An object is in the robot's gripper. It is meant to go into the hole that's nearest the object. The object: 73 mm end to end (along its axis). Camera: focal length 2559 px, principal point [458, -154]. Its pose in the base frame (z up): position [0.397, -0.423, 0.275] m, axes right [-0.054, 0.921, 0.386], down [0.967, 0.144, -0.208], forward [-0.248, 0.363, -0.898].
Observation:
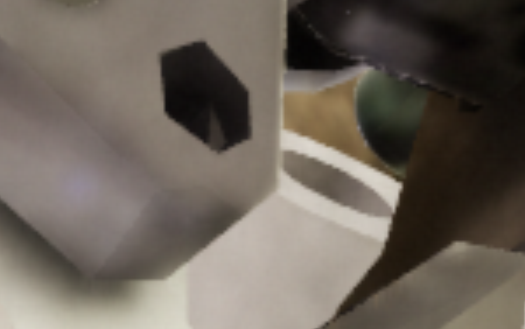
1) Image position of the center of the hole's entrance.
[332, 182]
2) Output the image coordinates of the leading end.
[385, 138]
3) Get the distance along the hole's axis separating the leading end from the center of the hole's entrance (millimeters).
6.0 mm
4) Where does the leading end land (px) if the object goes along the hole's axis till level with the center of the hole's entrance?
[355, 200]
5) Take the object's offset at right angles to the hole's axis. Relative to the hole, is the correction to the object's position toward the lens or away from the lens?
Away from the lens
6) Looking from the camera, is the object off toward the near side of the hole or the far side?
Near side
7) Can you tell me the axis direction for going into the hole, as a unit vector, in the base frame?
[0.88, -0.23, -0.41]
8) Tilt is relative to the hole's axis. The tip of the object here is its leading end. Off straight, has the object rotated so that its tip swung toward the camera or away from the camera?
Away from the camera
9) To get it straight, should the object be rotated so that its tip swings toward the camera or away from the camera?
Toward the camera
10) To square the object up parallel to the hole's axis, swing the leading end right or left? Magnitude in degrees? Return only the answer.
Right, 18.9 deg
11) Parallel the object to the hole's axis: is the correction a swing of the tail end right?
No
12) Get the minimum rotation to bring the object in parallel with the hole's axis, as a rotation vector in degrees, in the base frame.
[1, -18, 13]
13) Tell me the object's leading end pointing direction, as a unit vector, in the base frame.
[0.63, -0.42, -0.65]
